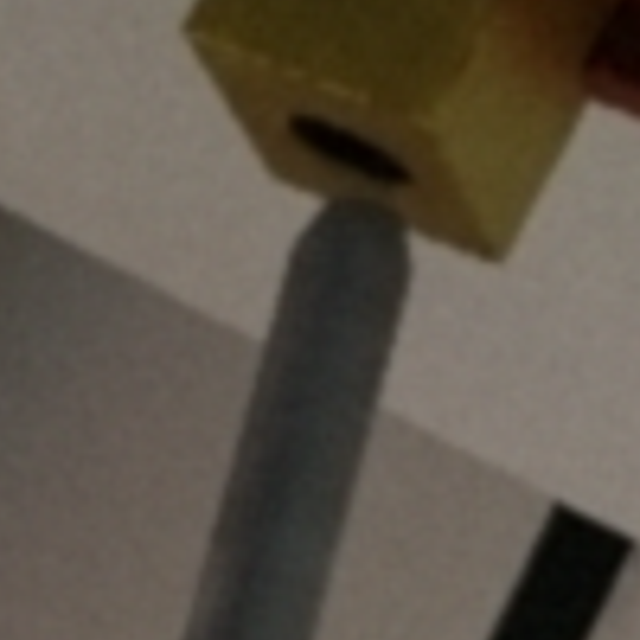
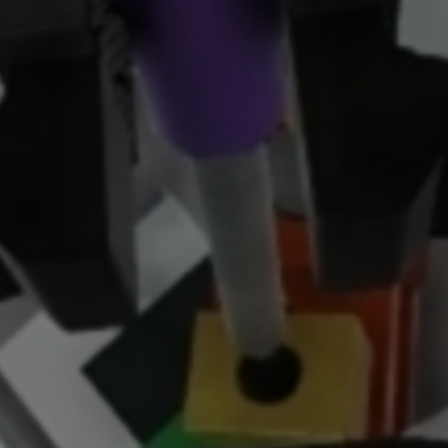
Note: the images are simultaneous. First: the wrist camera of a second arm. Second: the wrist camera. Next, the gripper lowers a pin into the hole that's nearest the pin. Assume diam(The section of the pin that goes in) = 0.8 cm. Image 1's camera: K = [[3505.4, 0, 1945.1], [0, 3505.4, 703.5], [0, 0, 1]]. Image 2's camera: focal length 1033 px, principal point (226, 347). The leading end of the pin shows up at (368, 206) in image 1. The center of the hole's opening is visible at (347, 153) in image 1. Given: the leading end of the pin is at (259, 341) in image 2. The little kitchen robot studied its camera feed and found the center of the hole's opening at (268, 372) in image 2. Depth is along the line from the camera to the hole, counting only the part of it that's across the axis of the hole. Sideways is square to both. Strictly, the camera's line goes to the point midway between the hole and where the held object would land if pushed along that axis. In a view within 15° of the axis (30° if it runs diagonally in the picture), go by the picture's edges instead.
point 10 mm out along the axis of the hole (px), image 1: (283, 272)
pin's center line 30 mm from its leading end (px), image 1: (256, 613)
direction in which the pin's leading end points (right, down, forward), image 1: [0.18, -0.97, 0.18]
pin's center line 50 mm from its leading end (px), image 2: (221, 117)
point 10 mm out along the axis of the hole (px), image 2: (251, 351)
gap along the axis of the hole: 4 mm
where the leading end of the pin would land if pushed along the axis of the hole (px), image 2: (265, 349)
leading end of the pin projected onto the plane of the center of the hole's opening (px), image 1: (390, 164)
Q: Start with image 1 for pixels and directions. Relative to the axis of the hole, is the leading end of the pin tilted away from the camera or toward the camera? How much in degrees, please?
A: toward, 5 degrees
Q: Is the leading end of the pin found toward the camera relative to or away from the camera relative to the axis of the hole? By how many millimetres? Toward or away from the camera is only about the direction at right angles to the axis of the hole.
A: toward, 2 mm
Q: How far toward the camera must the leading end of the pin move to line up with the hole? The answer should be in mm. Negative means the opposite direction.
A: -2
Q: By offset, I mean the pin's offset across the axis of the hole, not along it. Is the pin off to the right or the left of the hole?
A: It's off to the right.
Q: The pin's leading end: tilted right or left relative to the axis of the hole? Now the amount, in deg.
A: left, 11 degrees
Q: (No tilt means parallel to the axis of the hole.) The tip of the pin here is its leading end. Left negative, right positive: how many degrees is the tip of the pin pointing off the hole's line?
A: -11°
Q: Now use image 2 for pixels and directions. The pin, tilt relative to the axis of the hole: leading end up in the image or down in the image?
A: down
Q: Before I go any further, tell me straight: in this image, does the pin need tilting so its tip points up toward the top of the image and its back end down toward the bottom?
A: Yes
